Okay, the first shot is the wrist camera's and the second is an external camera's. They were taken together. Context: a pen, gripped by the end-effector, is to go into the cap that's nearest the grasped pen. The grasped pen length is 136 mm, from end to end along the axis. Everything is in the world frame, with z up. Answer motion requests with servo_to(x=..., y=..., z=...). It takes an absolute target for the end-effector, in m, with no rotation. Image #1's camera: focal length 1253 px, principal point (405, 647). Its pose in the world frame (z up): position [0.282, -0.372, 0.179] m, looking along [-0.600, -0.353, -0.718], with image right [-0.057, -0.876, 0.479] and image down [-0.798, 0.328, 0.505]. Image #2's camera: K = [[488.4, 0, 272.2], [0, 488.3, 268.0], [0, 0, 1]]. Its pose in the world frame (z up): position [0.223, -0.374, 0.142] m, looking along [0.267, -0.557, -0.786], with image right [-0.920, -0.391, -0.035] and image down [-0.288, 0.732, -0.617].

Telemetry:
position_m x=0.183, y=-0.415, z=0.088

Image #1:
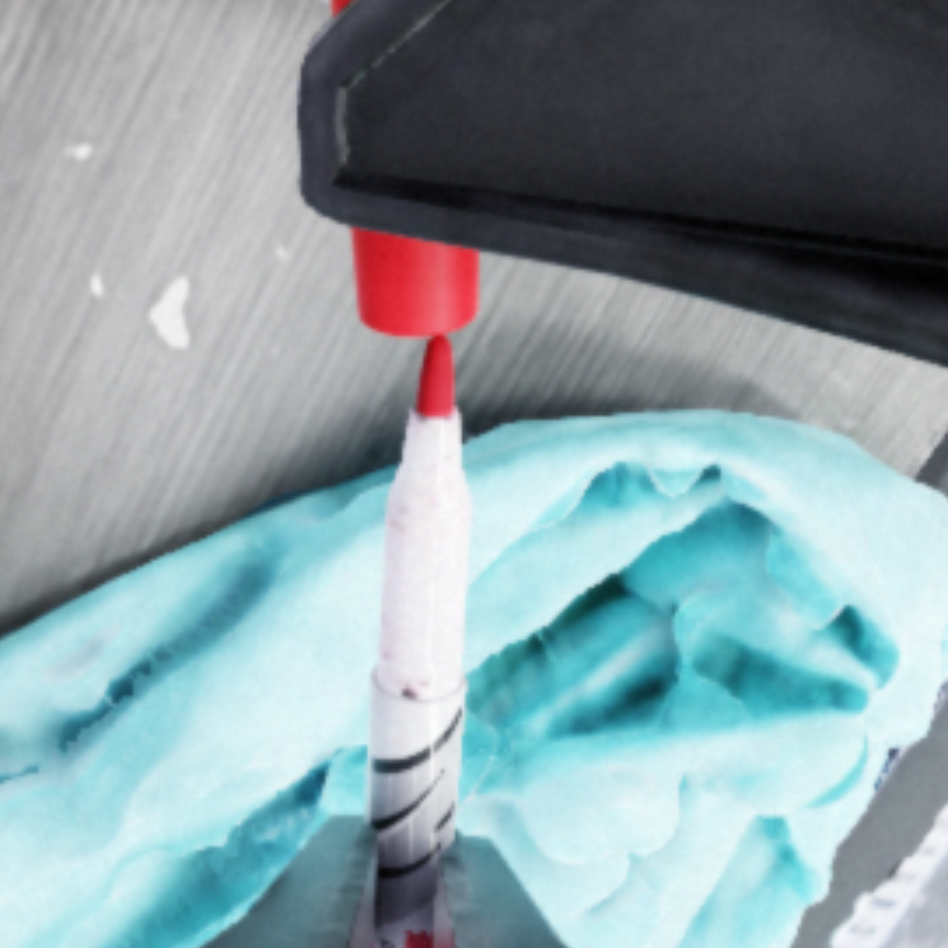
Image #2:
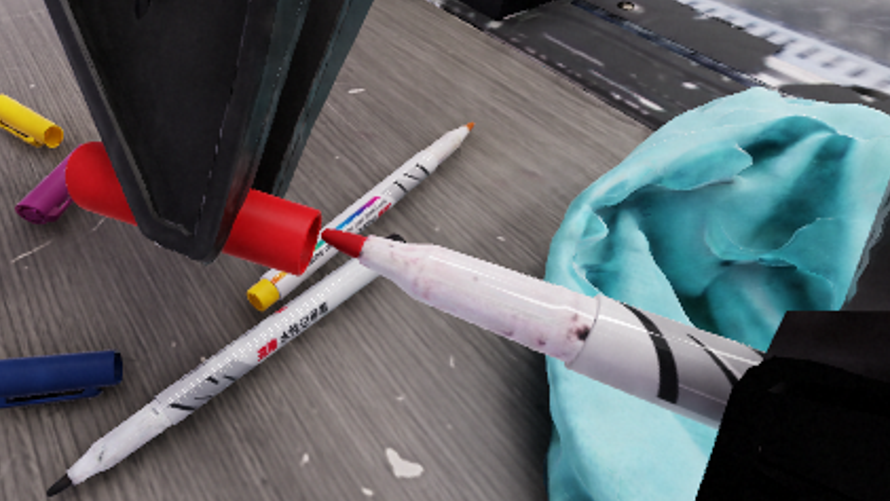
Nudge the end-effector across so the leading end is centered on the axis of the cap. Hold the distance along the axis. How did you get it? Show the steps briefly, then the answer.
Now at x=0.183, y=-0.415, z=0.088
Move by x=0.000, y=0.001, z=-0.002
x: 0.183 + 0.000 = 0.183
y: -0.415 + 0.001 = -0.414
z: 0.088 - 0.002 = 0.086
So: servo_to(x=0.183, y=-0.414, z=0.086)

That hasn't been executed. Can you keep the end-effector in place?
servo_to(x=0.183, y=-0.415, z=0.088)
